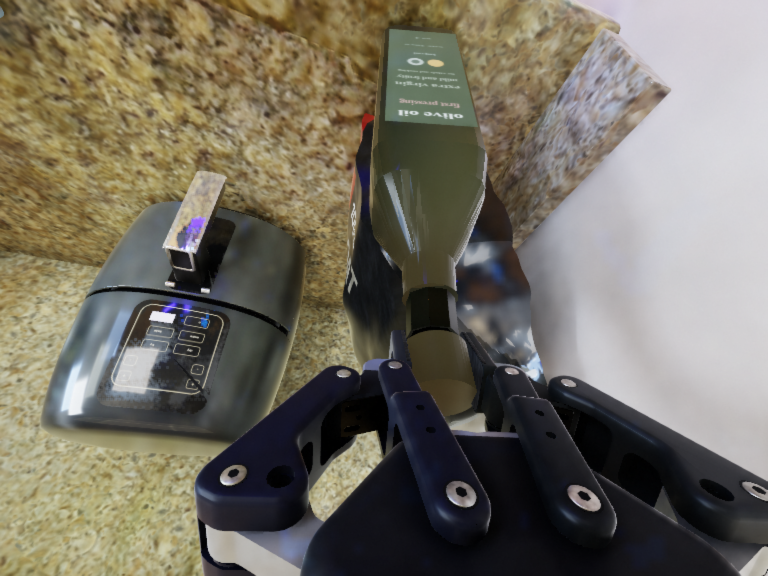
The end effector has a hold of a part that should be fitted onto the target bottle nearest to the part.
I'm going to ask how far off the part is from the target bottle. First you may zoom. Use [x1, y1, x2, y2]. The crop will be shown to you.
[360, 300, 500, 440]
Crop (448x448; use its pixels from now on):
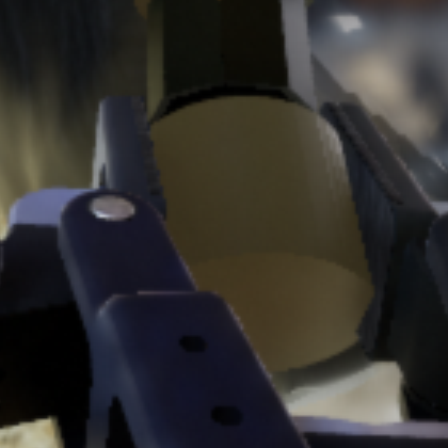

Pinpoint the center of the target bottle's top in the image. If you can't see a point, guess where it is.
(231, 118)

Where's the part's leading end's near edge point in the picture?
(229, 93)

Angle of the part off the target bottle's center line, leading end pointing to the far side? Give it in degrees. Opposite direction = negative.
13

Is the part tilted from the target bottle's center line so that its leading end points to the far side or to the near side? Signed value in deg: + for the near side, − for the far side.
-13

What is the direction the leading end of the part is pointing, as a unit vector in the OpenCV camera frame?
[0.00, -0.68, 0.73]

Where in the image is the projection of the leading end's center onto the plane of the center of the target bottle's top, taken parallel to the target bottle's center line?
(231, 107)

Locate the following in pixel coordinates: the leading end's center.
(234, 161)

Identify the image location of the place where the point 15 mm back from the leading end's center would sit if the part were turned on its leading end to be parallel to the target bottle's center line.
(240, 259)

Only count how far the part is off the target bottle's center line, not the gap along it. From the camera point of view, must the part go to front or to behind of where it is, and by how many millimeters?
To behind, 4 mm

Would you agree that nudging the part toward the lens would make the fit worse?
Yes

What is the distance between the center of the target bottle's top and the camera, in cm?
16.9 cm

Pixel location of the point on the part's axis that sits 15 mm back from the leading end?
(246, 248)

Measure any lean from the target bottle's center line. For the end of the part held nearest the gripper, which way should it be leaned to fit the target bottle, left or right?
left
